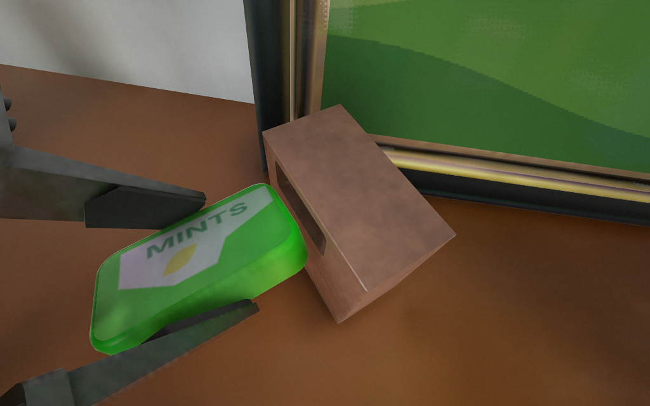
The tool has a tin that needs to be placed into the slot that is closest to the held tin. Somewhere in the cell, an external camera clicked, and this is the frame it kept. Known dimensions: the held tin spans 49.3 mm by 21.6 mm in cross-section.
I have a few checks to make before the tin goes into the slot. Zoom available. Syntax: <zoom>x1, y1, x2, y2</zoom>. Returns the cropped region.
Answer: <zoom>0, 26, 380, 406</zoom>
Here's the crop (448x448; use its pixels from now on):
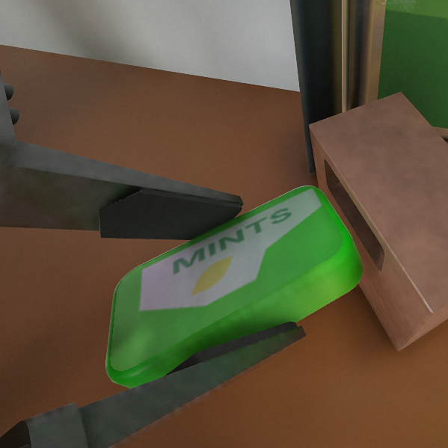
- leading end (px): [342, 224]
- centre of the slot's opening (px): [352, 214]
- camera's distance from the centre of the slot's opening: 14.1 cm
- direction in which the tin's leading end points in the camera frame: [0.86, -0.46, 0.21]
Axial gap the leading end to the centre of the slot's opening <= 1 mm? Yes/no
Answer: no
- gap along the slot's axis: 6 mm
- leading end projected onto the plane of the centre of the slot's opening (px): [355, 218]
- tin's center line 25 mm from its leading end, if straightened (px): [285, 252]
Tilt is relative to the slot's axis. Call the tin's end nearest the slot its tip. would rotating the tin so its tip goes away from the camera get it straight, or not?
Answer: yes
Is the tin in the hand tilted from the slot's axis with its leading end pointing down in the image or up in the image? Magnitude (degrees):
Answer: 2 degrees up
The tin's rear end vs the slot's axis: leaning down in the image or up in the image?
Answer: down
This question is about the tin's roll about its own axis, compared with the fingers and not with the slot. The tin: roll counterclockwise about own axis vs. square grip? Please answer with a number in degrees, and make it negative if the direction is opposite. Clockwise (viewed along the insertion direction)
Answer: 25
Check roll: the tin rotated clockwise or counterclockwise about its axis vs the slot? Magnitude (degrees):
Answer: 19 degrees counterclockwise
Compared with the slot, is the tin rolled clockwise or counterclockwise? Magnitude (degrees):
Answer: 19 degrees counterclockwise
